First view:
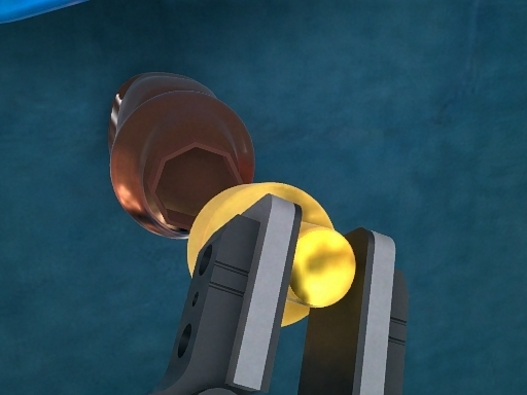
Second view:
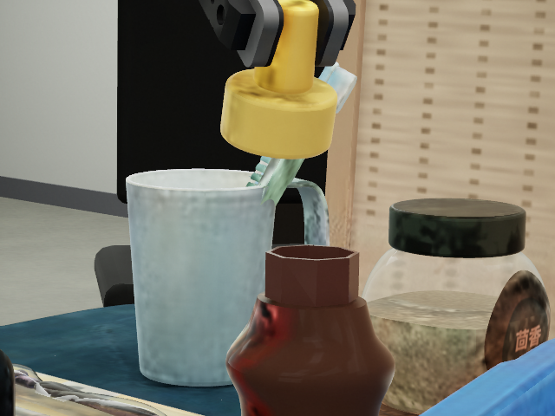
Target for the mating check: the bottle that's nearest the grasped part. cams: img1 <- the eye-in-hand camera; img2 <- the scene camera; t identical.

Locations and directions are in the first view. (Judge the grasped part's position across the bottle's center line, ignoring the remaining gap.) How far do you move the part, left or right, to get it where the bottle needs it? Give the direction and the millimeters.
9.1 mm left

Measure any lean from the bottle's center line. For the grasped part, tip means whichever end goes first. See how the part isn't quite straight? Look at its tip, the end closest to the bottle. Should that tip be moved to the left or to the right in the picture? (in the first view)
Right

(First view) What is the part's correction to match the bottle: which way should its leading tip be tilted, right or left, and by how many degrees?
Right, 6 degrees

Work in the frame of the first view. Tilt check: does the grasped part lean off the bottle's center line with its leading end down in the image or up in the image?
down

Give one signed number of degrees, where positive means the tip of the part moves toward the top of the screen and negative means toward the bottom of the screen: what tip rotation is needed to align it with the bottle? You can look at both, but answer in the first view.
14

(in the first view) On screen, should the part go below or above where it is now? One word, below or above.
above

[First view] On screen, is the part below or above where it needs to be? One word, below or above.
below

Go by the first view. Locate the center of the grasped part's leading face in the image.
[250, 249]

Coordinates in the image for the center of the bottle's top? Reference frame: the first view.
[197, 189]

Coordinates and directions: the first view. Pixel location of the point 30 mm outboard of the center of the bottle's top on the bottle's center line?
[212, 215]

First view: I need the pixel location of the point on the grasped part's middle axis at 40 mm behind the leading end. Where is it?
[311, 265]

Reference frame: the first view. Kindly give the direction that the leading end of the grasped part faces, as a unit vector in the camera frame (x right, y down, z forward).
[-0.33, 0.00, 0.94]

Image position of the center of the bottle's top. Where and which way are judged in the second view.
[312, 251]

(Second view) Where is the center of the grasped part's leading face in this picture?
[275, 140]

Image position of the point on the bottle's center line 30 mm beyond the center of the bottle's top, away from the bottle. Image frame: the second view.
[314, 158]

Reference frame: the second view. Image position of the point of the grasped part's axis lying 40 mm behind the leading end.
[291, 19]

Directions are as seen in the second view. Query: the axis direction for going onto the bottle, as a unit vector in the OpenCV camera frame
[-0.02, 0.99, 0.15]

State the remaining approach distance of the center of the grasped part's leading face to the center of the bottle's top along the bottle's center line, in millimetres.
35.9 mm

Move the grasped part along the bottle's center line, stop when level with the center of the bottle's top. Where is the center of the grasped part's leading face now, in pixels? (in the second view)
[273, 251]

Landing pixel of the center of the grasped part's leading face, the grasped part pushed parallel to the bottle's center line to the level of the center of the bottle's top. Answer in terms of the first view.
[226, 213]

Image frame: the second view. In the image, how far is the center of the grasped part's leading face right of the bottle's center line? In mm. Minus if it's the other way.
-12.6

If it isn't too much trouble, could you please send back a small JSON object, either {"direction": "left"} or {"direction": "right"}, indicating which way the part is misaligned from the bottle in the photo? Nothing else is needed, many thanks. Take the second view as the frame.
{"direction": "left"}
